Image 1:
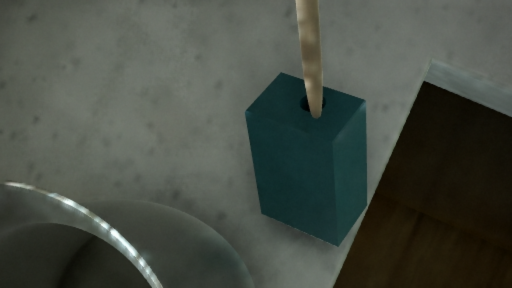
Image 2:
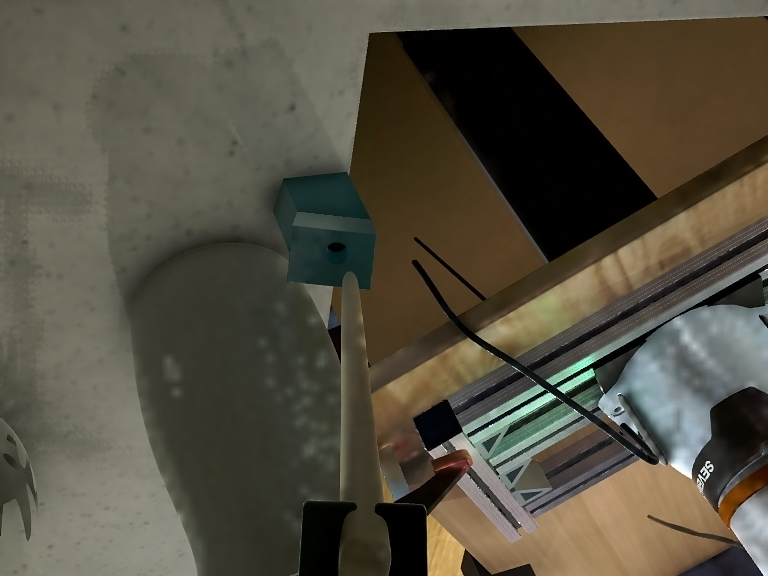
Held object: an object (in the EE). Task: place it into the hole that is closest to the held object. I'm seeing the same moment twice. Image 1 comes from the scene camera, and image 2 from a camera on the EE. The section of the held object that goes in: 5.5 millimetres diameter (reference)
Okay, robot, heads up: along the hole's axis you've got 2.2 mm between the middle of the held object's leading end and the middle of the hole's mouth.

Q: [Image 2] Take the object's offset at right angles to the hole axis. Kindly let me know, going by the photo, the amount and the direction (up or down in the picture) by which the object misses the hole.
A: Down, 7 mm
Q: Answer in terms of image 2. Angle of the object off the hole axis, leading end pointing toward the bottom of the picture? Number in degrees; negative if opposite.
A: +0.4
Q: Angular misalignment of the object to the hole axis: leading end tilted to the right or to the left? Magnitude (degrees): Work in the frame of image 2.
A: 0.5 degrees right
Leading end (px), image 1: [316, 116]
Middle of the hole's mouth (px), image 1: [312, 102]
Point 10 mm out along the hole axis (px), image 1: [310, 76]
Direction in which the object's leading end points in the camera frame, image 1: [0.12, 0.72, 0.69]
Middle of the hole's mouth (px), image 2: [336, 253]
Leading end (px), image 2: [349, 274]
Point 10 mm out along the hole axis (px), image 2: [336, 257]
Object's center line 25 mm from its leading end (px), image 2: [350, 287]
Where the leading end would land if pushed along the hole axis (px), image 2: [349, 273]
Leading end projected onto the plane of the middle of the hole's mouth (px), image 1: [316, 122]
